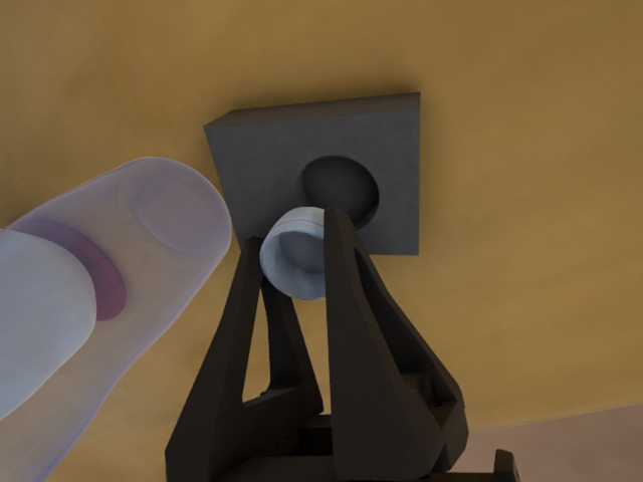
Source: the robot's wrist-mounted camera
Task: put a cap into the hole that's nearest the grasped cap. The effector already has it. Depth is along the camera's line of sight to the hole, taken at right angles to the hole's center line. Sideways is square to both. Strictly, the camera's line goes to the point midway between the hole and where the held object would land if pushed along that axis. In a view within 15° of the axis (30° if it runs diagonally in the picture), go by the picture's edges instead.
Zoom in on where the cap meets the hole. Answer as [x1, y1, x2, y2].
[170, 120, 380, 330]
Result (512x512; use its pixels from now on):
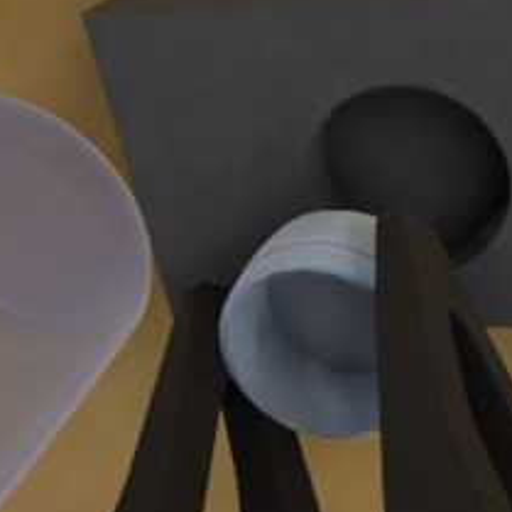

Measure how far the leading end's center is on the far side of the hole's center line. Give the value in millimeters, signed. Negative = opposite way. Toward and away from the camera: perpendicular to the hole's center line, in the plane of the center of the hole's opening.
18.2

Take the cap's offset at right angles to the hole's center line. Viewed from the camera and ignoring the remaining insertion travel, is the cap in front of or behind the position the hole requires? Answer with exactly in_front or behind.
behind

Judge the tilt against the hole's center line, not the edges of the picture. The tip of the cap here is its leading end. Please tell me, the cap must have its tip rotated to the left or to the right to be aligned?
To the left.

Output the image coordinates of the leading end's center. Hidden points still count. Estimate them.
(351, 296)

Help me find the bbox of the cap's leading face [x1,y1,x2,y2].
[261, 206, 447, 377]

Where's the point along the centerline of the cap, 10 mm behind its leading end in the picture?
(334, 326)

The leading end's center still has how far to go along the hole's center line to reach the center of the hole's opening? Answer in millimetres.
8.9 mm

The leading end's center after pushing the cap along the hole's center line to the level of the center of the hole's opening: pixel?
(364, 269)

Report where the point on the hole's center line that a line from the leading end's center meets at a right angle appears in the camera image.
(393, 211)
